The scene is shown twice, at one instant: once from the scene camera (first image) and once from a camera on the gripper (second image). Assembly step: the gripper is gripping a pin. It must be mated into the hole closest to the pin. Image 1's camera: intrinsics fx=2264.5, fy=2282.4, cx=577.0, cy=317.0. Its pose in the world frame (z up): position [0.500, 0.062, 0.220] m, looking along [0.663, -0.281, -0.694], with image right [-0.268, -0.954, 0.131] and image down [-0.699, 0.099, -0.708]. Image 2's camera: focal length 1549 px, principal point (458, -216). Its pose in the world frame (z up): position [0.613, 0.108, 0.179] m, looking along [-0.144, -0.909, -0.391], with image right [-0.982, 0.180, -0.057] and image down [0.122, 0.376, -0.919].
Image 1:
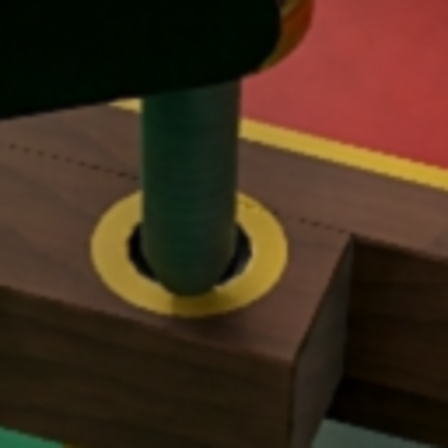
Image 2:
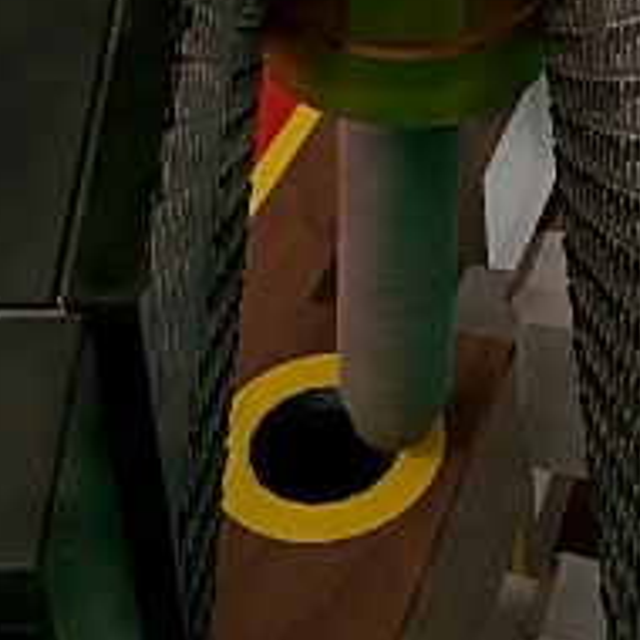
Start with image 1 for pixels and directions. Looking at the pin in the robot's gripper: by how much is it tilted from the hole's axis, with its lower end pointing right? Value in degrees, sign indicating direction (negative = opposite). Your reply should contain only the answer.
0

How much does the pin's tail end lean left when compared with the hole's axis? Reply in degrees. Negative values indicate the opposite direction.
0

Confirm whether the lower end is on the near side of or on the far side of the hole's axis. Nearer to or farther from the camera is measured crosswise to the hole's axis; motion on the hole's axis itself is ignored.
Near side

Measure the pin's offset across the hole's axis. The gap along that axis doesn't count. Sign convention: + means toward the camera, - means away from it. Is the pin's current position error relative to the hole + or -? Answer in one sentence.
The error is +.

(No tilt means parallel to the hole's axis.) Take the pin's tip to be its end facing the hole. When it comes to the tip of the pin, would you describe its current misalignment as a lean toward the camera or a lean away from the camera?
Away

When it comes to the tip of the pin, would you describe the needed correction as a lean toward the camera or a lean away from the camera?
Toward
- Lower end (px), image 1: (188, 276)
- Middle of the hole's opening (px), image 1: (190, 247)
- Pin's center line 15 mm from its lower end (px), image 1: (190, 113)
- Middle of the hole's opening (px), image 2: (325, 441)
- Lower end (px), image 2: (393, 424)
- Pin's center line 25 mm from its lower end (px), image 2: (403, 26)
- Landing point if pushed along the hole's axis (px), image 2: (394, 438)
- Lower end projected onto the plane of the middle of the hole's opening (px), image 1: (188, 286)

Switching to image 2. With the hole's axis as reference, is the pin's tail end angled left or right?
Right
